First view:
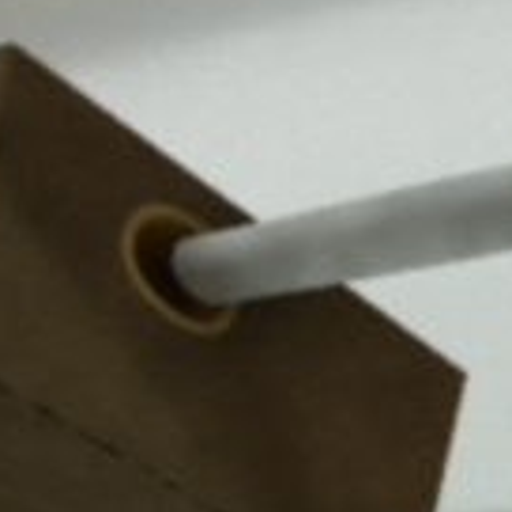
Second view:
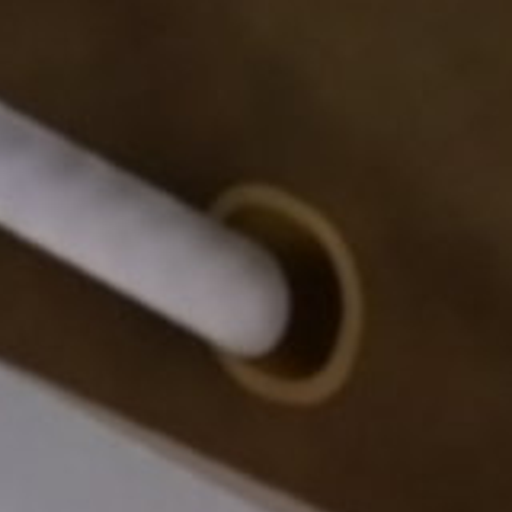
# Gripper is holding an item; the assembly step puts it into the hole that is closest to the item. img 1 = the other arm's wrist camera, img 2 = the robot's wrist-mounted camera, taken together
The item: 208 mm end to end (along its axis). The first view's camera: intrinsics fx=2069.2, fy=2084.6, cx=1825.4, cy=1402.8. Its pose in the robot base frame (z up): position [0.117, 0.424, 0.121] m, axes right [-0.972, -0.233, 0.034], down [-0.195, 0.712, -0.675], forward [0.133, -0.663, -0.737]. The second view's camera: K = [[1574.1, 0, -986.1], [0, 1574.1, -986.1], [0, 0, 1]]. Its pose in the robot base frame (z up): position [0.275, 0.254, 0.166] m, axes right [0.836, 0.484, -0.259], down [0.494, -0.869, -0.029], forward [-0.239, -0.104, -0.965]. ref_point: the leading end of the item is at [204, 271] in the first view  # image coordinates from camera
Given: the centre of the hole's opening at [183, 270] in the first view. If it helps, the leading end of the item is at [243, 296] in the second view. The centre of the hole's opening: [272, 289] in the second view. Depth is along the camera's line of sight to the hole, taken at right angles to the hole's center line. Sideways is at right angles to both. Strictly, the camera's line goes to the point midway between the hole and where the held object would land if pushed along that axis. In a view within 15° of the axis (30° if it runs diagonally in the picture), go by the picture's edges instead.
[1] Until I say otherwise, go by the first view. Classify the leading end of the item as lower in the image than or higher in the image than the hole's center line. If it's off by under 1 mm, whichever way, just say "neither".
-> neither
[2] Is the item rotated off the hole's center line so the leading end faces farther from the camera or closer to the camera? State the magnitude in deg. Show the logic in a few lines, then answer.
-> If it were straight, the item would be seen about 39° from end-on
It's seen about 40° from end-on
Its rear end leans 40 - 39 = 1° farther from the camera, so its leading end points closer to the camera
So: Closer, 1°
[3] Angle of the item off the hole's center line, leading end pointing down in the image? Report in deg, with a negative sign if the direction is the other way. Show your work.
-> Leading end at [204, 271]
30 mm back along its center line: [381, 233]
If it were straight, that would be at [379, 232]
The difference has a component of 1.5 px down in the image
At about 10.56 px/mm, that's 1.5 / 10.56 = 0.1 mm
Its rear end leans asin(0.1 / 30) = 0° that way
So: 0
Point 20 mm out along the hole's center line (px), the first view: [298, 244]
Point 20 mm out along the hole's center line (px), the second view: [50, 167]
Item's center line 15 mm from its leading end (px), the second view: [77, 206]
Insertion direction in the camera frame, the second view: [0.87, 0.48, 0.02]
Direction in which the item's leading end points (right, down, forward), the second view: [0.88, 0.48, 0.01]
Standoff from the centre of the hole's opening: 0.5 mm
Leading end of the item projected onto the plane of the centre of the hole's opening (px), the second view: [248, 299]
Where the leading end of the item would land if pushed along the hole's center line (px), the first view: [201, 272]
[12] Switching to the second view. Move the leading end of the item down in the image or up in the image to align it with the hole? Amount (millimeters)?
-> Up, 1.5 mm
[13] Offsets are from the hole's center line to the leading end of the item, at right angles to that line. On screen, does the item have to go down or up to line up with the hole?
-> Up
